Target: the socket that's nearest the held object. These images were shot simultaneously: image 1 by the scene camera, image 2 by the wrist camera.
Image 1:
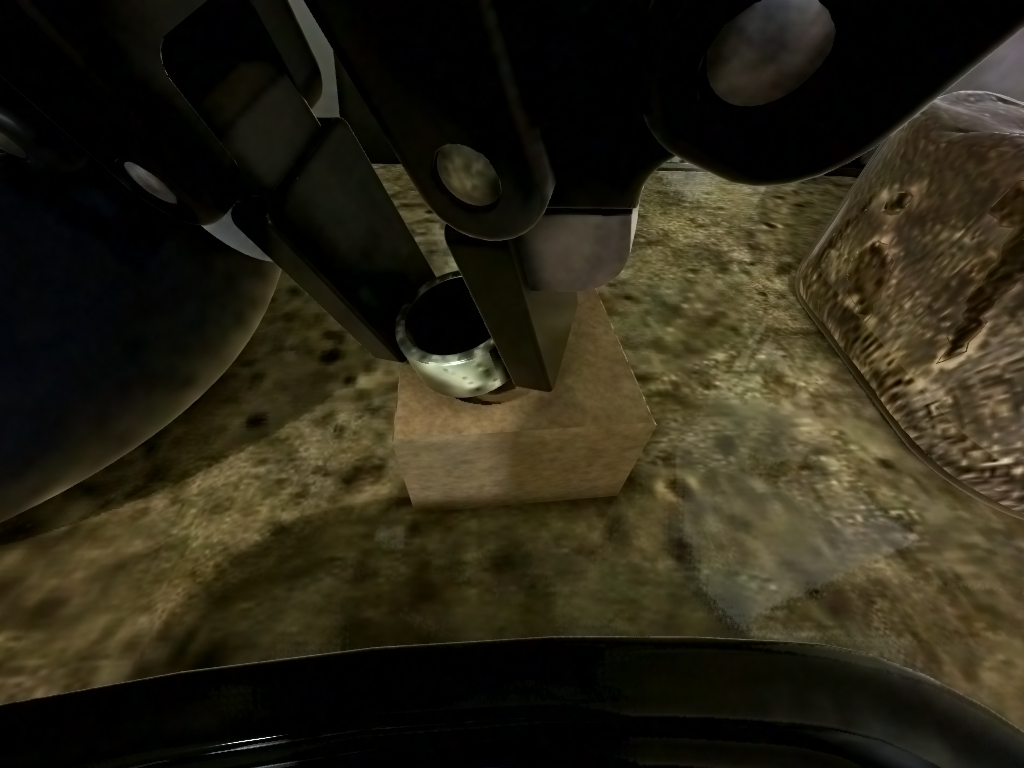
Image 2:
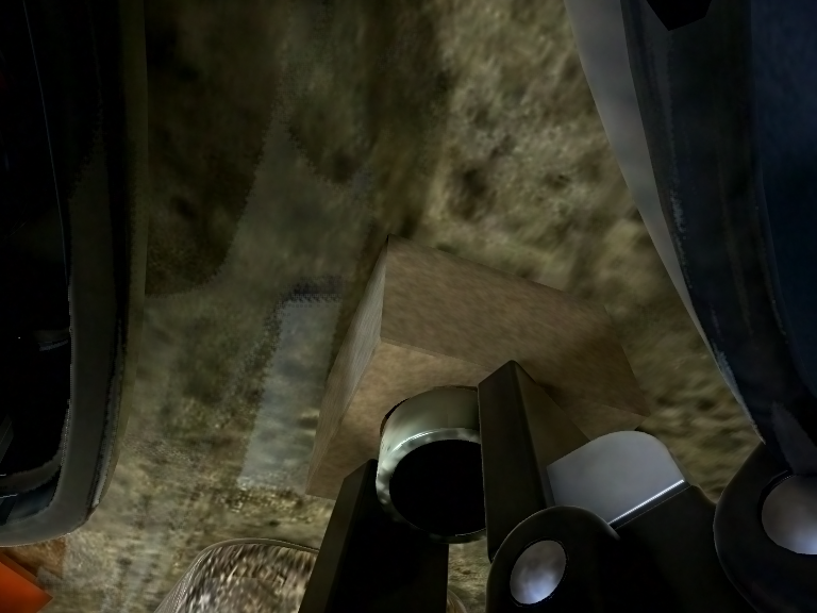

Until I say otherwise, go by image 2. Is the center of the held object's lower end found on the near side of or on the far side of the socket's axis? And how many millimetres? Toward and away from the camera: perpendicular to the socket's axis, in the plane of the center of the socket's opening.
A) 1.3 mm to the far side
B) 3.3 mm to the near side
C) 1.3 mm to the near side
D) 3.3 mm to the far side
B

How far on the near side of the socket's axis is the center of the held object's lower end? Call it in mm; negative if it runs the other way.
3.3

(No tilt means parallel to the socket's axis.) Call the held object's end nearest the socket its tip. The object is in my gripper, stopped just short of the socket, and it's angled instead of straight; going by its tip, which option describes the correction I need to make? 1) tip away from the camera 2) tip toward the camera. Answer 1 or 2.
2

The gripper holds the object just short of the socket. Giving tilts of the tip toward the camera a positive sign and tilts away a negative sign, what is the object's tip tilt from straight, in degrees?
-15.8°
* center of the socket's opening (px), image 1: [486, 360]
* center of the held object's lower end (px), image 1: [471, 348]
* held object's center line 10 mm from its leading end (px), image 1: [457, 315]
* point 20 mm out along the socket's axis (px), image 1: [487, 280]
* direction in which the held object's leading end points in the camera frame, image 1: [0.19, 0.55, 0.82]
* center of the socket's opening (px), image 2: [446, 434]
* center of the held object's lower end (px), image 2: [449, 444]
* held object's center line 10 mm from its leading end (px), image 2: [451, 486]
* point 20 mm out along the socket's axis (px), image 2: [451, 541]
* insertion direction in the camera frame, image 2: [0.02, -0.64, 0.76]
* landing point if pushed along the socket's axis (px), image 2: [448, 422]
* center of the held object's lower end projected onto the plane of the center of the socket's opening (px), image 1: [472, 364]

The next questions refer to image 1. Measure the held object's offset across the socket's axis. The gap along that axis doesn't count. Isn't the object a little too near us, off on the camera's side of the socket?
Yes

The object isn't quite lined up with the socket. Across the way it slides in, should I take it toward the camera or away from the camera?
away
